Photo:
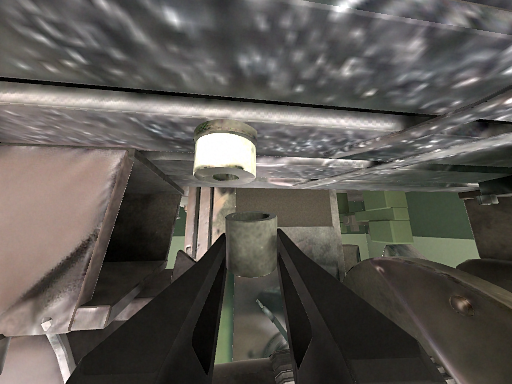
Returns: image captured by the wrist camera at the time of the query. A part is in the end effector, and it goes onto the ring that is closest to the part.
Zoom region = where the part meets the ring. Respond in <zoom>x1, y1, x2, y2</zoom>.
<zoom>170, 130, 340, 300</zoom>
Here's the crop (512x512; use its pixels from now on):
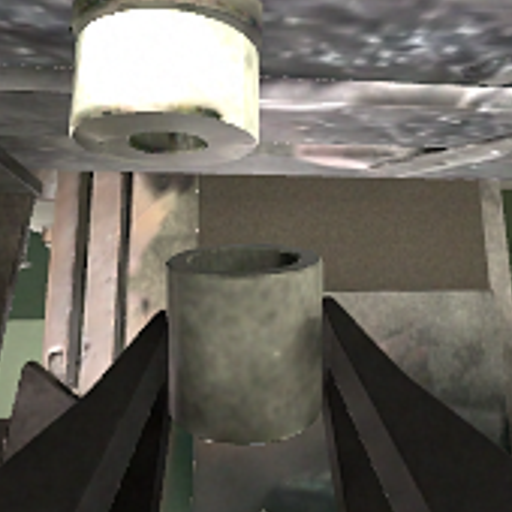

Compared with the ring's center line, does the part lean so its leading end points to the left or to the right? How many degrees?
left, 2°

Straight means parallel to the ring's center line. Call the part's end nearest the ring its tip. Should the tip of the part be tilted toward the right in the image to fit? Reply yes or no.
yes

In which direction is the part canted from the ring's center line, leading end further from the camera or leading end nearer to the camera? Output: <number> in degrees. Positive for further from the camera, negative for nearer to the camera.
-16

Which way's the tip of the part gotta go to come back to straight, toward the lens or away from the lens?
Away

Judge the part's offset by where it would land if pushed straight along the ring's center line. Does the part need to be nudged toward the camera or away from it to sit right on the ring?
Toward it

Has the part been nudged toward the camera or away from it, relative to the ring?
Away from it

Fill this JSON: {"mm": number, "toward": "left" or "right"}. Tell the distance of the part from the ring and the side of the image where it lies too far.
{"mm": 17.3, "toward": "right"}

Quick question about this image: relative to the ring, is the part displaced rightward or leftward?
It's displaced rightward.

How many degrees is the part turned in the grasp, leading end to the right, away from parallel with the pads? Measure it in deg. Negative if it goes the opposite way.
0

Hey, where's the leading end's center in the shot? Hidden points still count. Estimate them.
(244,257)

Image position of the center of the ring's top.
(167,144)

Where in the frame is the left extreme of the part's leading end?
(165,259)

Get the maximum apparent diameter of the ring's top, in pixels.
191 px

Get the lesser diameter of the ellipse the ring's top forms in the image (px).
56 px

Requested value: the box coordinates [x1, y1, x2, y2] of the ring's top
[68, 110, 259, 167]

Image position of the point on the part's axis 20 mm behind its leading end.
(245,346)

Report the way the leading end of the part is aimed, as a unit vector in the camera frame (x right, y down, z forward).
[-0.01, -1.00, -0.07]

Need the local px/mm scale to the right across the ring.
4.6

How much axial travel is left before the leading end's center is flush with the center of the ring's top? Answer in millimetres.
24.3 mm

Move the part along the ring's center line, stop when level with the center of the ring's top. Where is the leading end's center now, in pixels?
(244,150)
